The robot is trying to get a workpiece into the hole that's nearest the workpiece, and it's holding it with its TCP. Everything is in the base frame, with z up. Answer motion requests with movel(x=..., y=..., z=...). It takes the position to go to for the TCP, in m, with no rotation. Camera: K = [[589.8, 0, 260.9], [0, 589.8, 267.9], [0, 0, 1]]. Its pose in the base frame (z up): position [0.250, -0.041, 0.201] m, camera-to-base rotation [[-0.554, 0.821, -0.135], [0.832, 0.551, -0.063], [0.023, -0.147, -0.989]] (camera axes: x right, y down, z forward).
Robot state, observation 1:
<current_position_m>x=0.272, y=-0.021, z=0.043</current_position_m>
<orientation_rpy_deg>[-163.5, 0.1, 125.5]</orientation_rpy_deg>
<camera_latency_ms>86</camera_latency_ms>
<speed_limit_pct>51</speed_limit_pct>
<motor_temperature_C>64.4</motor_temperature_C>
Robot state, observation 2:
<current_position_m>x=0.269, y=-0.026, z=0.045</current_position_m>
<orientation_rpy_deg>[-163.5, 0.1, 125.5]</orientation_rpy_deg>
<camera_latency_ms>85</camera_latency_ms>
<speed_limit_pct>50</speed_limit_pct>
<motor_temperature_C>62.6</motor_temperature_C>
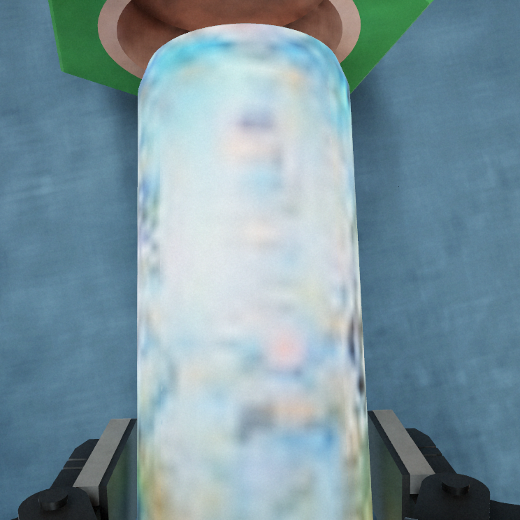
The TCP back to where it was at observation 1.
movel(x=0.272, y=-0.021, z=0.043)

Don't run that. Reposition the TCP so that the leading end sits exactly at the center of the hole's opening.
movel(x=0.267, y=-0.031, z=0.054)

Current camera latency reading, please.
85 ms

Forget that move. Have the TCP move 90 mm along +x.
movel(x=0.359, y=-0.026, z=0.045)
